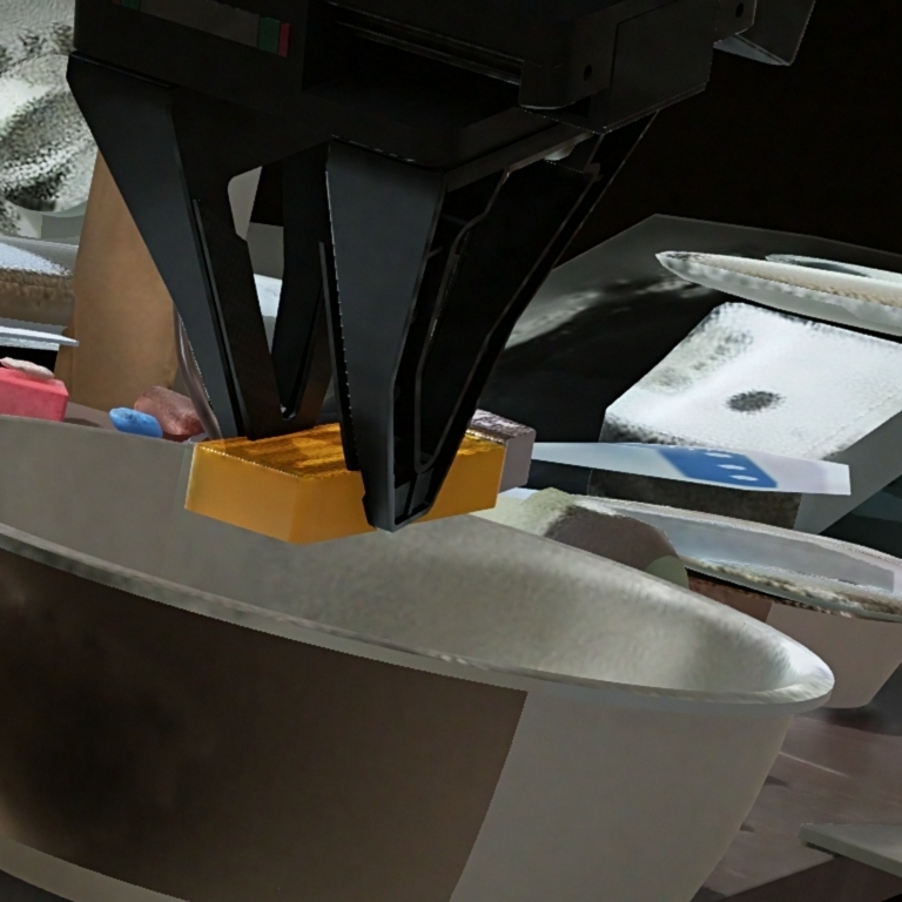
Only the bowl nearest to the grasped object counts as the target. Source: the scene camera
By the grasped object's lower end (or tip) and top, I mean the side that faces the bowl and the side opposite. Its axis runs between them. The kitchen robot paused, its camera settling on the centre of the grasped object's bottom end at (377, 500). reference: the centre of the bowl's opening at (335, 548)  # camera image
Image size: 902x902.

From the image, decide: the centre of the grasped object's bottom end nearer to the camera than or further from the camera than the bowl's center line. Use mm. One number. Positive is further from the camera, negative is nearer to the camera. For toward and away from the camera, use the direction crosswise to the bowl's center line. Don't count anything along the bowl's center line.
15.4
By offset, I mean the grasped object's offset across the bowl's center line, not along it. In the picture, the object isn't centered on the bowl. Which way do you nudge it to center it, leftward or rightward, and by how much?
Leftward, 5.0 mm
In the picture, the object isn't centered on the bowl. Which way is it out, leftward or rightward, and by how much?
Rightward, 5.0 mm
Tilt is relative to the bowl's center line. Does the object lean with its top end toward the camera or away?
toward
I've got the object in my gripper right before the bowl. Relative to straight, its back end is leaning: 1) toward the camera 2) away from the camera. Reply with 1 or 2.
1
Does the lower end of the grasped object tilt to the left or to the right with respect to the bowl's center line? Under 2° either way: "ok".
right
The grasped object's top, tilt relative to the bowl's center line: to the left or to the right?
left
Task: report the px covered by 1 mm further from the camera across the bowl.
0.9
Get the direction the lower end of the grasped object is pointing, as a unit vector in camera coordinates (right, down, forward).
[-0.17, 0.96, 0.20]
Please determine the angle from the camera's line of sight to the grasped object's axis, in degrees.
77°
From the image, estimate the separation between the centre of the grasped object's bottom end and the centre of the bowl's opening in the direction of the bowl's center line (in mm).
7.4 mm
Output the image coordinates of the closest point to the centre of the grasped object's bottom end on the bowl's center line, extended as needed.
(345, 505)
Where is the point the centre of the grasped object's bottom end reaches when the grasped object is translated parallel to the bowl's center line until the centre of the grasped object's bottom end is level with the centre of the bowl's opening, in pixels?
(367, 542)
